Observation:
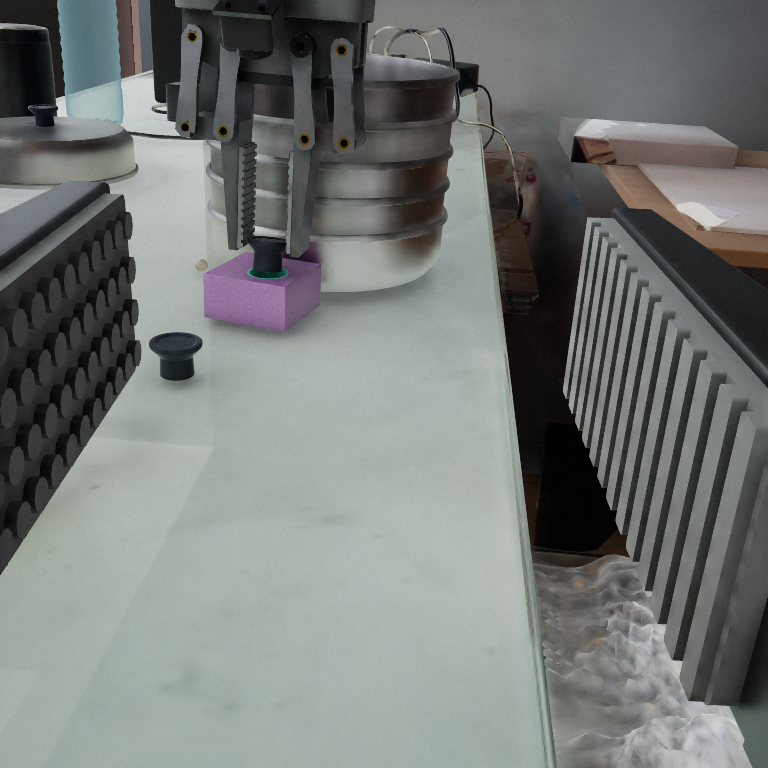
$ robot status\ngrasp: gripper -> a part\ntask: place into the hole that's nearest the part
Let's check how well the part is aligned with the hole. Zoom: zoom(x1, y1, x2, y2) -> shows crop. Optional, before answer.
zoom(220, 210, 320, 310)
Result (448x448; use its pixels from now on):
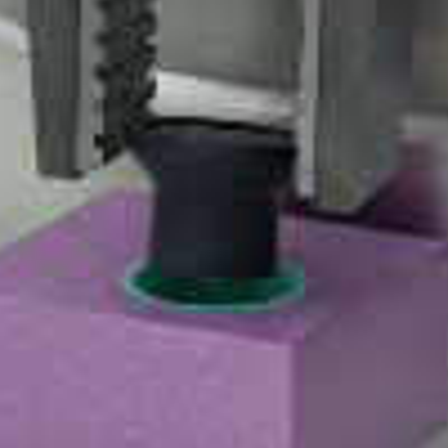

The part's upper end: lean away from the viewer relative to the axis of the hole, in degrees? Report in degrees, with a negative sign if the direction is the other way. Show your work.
Lower end at (211, 269)
10 mm back along its center line: (217, 188)
If it were straight, that would be at (211, 190)
The difference has a component of 3.4 px away from the viewer
At about 2.34 px/mm, that's 3.4 / 2.34 = 1.5 mm
Its upper end leans asin(1.5 / 10) = 9° that way, so its lower end points toward the viewer
Final answer: 9

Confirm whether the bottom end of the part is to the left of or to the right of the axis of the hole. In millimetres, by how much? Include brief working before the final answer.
Lower end at (211, 269), hole at (215, 280)
Gap along the axis ≈ 2.0 mm
Pushed straight in, it lands at (211, 284)
Its miss has a component of 3.9 px to the left
Scale that way ≈ 8.18 px/mm
Offset = 3.9 / 8.18 = 0.5 mm
Final answer: left, 0.5 mm
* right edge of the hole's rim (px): (299, 282)
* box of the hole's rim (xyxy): [131, 255, 299, 306]
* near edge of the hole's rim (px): (215, 306)
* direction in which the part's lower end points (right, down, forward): [-0.10, 0.96, 0.27]
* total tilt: 9°
